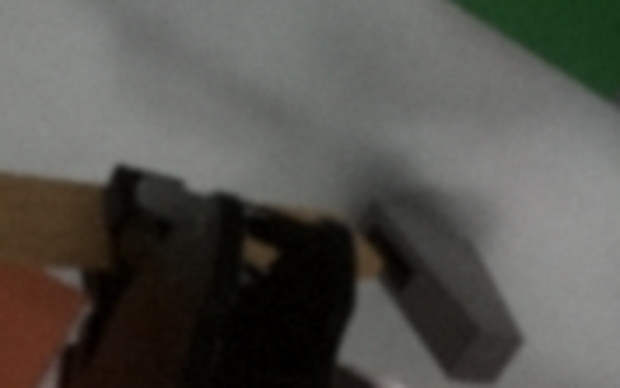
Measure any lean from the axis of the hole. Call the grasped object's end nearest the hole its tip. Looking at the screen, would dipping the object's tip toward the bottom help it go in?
Yes
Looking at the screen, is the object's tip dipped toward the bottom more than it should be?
No
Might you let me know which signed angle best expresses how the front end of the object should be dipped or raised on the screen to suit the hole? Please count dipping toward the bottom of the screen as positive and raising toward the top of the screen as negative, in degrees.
+7°
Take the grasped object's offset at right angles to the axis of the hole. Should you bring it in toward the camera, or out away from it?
Out away from it
